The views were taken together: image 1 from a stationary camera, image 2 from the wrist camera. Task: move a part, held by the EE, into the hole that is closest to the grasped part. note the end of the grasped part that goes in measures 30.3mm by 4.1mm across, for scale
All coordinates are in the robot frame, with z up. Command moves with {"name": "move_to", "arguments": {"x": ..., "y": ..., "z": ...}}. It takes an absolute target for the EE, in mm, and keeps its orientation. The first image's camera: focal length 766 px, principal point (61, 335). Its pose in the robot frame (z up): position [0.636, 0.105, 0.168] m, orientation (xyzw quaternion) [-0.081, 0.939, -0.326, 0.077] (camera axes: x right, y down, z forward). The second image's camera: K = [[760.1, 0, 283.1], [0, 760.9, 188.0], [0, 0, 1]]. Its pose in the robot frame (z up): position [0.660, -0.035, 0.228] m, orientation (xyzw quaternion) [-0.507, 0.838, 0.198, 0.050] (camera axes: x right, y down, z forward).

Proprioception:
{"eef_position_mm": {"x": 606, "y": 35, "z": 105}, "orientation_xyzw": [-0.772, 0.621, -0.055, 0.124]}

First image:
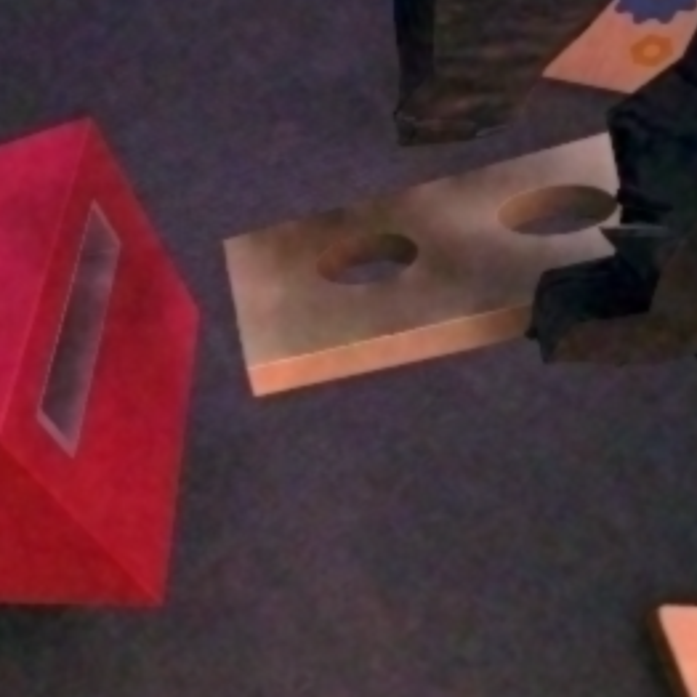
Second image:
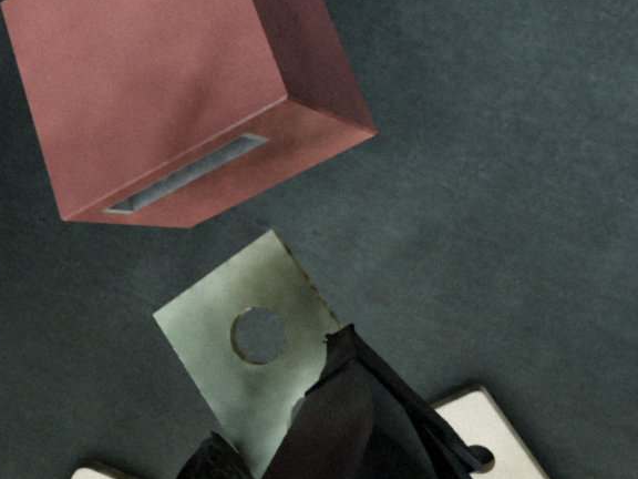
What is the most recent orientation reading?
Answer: [-0.772, 0.621, -0.055, 0.124]

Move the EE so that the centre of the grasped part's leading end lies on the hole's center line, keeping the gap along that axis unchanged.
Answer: {"name": "move_to", "arguments": {"x": 607, "y": 34, "z": 107}}

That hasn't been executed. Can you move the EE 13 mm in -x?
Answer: {"name": "move_to", "arguments": {"x": 593, "y": 35, "z": 105}}
